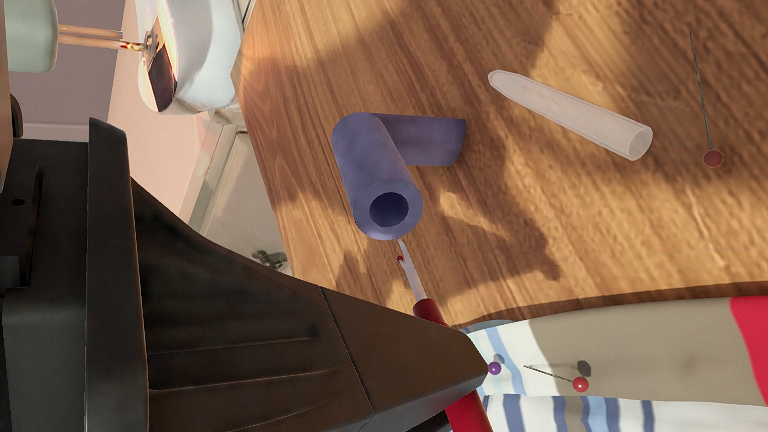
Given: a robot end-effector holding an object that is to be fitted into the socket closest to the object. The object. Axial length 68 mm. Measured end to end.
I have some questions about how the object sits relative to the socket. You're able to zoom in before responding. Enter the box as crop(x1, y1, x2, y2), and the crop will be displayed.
crop(310, 130, 470, 290)
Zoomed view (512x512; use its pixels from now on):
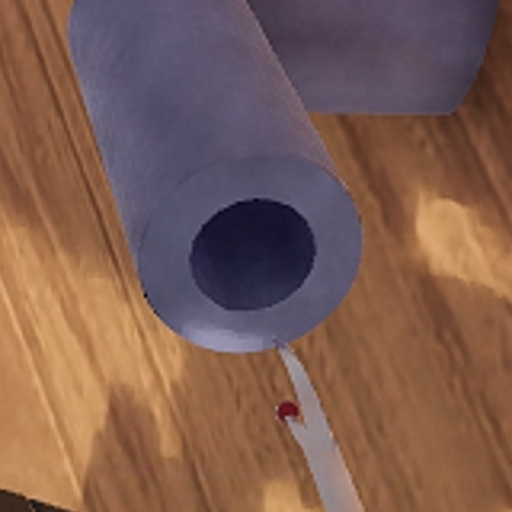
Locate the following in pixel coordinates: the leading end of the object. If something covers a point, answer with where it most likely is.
(278, 335)
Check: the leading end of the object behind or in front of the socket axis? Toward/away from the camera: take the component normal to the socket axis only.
In front
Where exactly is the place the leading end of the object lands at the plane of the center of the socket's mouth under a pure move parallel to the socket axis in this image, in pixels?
(243, 251)
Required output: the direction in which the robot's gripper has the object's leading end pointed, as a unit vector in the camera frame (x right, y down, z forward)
[-0.21, -0.56, 0.80]
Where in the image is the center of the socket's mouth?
(252, 256)
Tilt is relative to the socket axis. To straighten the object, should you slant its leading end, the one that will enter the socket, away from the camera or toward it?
away
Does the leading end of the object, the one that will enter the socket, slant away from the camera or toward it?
toward
